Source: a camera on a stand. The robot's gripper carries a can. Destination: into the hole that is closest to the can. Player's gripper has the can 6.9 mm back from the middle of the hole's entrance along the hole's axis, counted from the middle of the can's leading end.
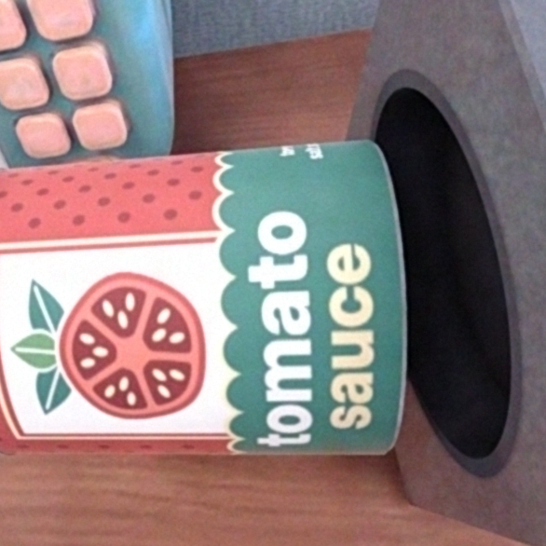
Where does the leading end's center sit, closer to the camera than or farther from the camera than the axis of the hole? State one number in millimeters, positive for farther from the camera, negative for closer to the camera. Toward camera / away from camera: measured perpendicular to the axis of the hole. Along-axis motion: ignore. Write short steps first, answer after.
Leading end at (373, 296), hole at (425, 273)
Gap along the axis ≈ 6.9 mm
Pushed straight in, it lands at (406, 290)
Its miss has a component of 21.2 px farther from the camera
Scale that way ≈ 1.39 px/mm
Offset = 21.2 / 1.39 = 15.3 mm
Answer: 15.3
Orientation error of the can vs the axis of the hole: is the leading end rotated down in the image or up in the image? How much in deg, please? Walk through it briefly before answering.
Leading end at (373, 296)
50 mm back along its center line: (142, 305)
If it were straight, that would be at (144, 338)
The difference has a component of 32.8 px up in the image
At about 4.46 px/mm, that's 32.8 / 4.46 = 7.4 mm
Its rear end leans asin(7.4 / 50) = 9° that way, so its leading end points down in the image
Answer: down, 9°
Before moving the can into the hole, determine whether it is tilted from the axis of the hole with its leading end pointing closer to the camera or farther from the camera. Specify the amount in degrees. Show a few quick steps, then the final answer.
If it were straight, the can would be seen about 79° from end-on
It's seen about 81° from end-on
Its rear end leans 81 - 79 = 2° farther from the camera, so its leading end points closer to the camera
Answer: closer, 2°
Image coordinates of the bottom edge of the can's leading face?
(381, 450)
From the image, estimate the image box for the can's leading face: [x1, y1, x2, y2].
[352, 139, 408, 453]
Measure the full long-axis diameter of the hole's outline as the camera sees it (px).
379 px
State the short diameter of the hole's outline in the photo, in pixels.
116 px
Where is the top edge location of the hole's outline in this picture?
(387, 98)
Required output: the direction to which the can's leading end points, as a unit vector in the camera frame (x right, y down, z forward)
[0.98, -0.04, -0.18]
